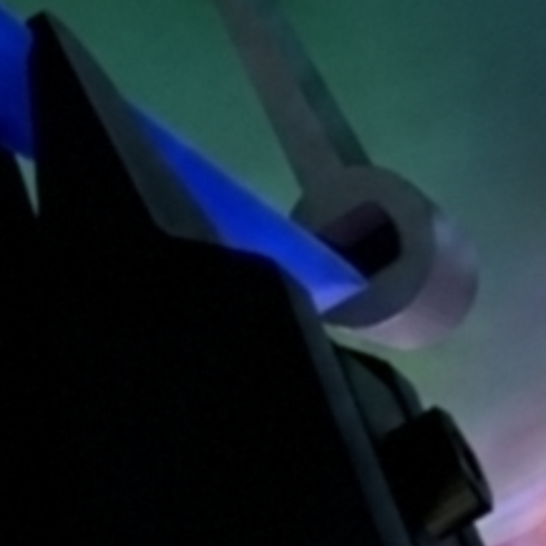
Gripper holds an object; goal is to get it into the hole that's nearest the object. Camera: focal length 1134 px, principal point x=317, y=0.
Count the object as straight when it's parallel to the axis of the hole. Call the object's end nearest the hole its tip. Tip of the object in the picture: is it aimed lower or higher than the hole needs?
lower

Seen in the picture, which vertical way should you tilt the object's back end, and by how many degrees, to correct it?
Down, 4°

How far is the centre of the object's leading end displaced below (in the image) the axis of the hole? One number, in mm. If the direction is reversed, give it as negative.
+7.1
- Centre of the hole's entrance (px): x=356, y=245
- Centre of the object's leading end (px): x=342, y=298
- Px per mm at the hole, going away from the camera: 6.9
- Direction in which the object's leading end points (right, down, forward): [0.33, 0.42, 0.85]
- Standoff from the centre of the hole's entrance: 2.4 mm
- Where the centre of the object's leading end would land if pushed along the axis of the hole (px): x=347, y=300
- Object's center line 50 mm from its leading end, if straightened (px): x=170, y=226
